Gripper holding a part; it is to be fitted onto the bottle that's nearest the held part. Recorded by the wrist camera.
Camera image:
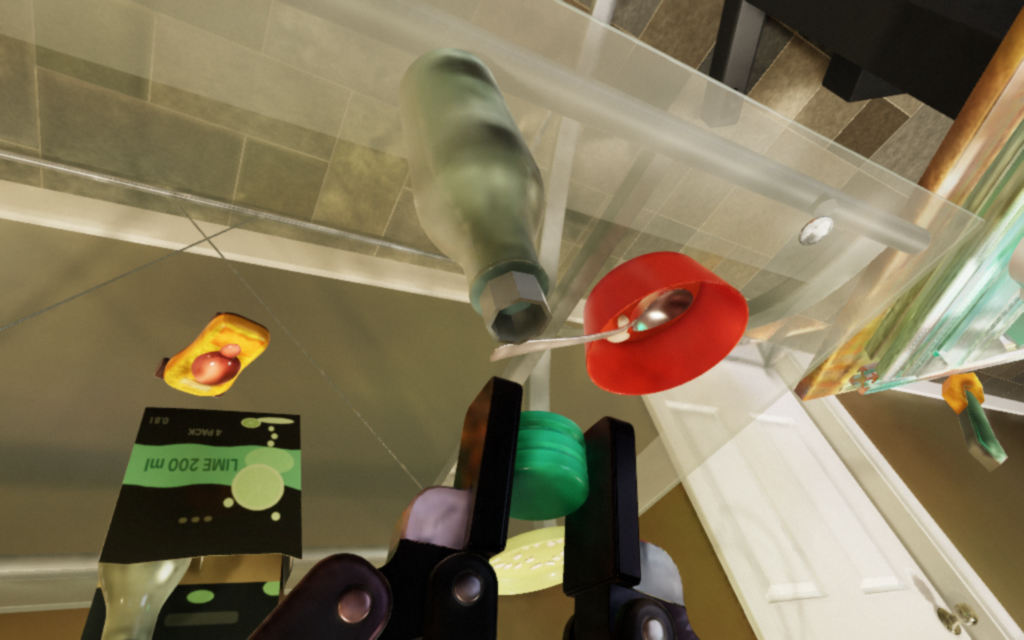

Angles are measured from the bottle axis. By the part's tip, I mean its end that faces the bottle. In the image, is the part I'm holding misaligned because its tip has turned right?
Yes
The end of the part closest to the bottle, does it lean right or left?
It leans right.
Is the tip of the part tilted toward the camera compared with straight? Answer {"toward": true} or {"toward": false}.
{"toward": false}
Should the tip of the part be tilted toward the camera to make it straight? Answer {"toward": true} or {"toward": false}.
{"toward": true}
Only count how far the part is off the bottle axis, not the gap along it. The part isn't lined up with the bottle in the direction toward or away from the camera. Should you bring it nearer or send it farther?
Nearer
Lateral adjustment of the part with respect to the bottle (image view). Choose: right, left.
Right
